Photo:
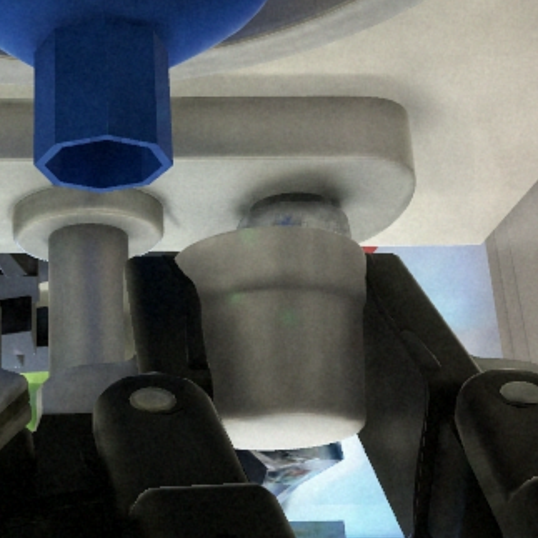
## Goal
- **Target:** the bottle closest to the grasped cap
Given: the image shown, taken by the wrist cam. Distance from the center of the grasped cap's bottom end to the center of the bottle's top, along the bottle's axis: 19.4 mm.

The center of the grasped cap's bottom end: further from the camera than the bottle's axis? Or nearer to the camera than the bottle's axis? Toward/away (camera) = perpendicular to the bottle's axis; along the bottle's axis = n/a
nearer
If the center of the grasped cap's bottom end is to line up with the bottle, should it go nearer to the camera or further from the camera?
further
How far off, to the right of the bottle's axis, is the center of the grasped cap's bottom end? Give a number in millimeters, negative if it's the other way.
22
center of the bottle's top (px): (103, 165)
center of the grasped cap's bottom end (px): (267, 261)
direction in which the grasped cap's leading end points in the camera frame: [-0.02, -0.91, 0.41]
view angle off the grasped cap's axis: 70 deg
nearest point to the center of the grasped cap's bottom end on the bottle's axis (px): (106, 291)
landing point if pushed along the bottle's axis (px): (256, 129)
